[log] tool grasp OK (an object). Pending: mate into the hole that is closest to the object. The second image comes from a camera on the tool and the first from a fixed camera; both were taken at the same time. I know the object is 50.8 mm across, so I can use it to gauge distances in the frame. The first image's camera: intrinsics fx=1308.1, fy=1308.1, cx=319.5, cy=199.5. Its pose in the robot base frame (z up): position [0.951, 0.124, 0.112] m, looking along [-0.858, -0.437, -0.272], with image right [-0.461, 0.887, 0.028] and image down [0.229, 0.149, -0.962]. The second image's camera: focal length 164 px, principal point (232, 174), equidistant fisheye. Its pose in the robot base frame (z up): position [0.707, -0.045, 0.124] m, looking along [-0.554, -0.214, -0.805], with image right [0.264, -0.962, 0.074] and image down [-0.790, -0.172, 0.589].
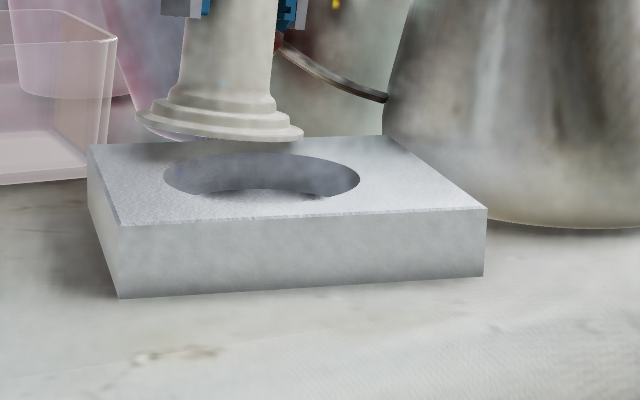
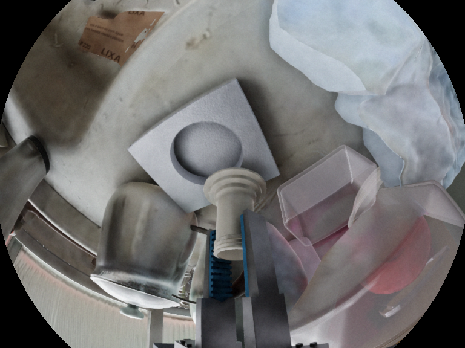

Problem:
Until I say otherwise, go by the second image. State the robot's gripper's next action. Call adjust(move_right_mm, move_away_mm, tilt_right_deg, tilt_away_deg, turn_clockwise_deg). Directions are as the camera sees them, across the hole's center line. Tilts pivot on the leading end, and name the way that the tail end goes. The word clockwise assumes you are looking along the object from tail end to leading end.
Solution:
adjust(-21.3, -29.0, 4, -7, 0)
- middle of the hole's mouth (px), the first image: (261, 175)
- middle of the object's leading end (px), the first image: (219, 128)
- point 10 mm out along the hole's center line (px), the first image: (262, 140)
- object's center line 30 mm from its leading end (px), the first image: (230, 28)
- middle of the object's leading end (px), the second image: (235, 190)
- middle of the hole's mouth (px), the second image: (206, 156)
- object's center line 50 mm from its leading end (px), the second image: (236, 249)
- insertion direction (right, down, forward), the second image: [-0.07, -0.59, 0.80]
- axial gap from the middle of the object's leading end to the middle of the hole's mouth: 5.8 mm
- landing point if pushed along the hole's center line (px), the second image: (234, 186)
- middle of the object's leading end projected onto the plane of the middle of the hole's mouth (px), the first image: (219, 146)
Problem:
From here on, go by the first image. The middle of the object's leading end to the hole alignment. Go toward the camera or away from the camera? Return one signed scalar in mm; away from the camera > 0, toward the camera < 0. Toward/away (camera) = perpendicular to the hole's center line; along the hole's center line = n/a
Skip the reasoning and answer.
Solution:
-33.8
